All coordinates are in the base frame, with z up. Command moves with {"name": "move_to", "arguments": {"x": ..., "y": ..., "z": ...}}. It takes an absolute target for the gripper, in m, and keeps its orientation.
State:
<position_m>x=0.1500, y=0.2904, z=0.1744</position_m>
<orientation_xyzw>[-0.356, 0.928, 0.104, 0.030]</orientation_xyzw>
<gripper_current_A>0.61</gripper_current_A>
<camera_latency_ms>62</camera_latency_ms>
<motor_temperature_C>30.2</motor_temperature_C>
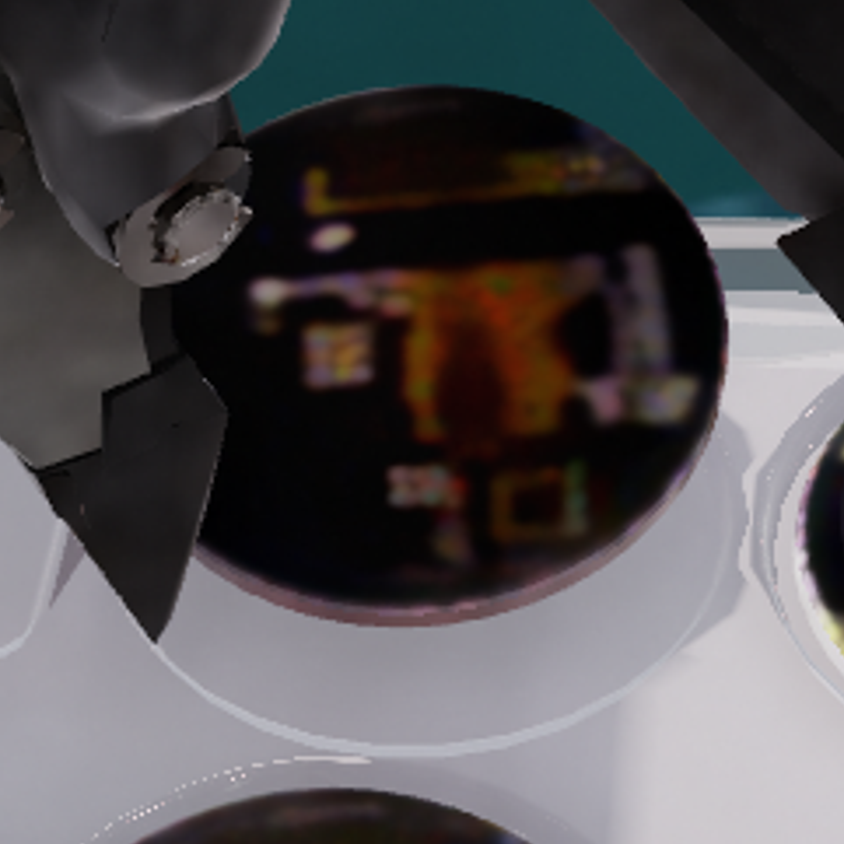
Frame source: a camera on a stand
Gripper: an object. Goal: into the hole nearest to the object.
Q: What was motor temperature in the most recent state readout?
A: 30.2 C
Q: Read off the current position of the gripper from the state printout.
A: x=0.1500, y=0.2904, z=0.1744
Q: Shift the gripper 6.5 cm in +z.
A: {"name": "move_to", "arguments": {"x": 0.1500, "y": 0.2904, "z": 0.2394}}
